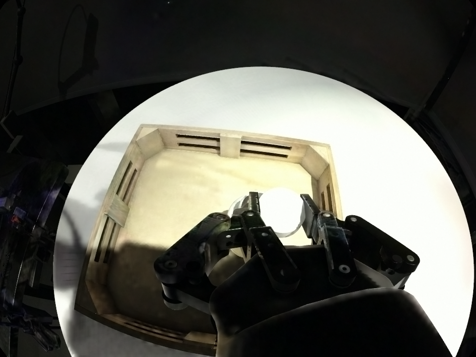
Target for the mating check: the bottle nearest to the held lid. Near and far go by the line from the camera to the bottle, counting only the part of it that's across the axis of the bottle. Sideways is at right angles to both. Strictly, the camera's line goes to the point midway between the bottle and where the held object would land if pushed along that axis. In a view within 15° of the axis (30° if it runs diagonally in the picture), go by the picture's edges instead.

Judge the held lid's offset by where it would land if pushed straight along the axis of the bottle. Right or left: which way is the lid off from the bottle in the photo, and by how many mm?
Right, 17.4 mm
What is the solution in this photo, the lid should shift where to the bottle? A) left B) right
A
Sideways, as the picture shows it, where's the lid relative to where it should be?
Too far right
